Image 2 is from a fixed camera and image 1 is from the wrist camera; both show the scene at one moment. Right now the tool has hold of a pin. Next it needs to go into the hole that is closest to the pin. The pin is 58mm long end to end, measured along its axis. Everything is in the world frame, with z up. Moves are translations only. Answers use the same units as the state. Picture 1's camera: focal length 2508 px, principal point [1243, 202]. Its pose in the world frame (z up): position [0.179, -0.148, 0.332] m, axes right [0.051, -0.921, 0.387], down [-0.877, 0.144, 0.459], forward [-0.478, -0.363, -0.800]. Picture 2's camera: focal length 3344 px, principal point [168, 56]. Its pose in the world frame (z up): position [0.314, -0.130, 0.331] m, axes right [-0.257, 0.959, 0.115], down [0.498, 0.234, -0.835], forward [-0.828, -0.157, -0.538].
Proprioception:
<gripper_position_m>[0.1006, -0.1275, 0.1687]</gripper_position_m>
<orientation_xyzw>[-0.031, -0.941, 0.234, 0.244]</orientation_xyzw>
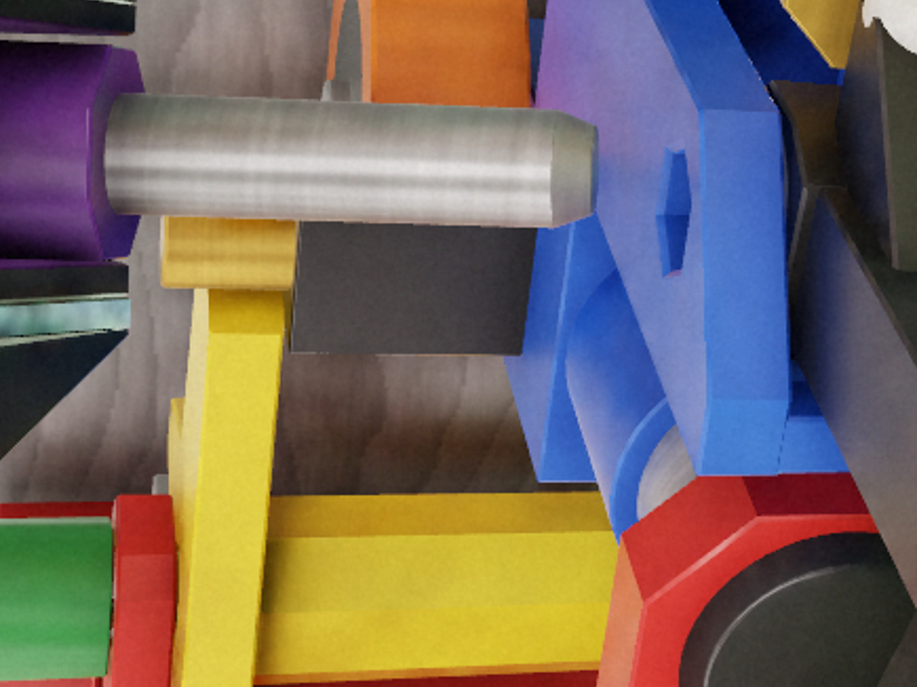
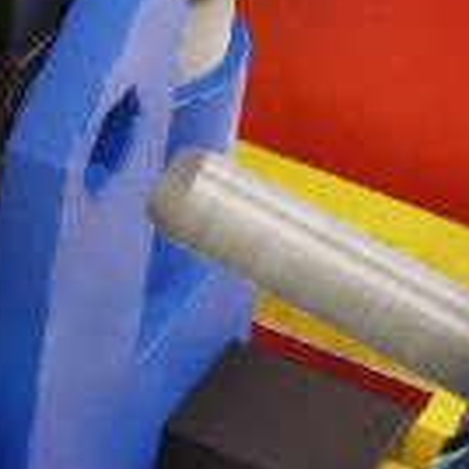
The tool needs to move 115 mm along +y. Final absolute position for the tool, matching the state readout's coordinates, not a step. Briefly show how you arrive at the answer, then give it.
Now at [0.1006, -0.1275, 0.1687]
Move by [0.0000, 0.1150, 0.0000]
x: 0.1006 + 0.0000 = 0.1006
y: -0.1275 + 0.1150 = -0.0125
z: 0.1687 + 0.0000 = 0.1687
Final answer: [0.1006, -0.0125, 0.1687]
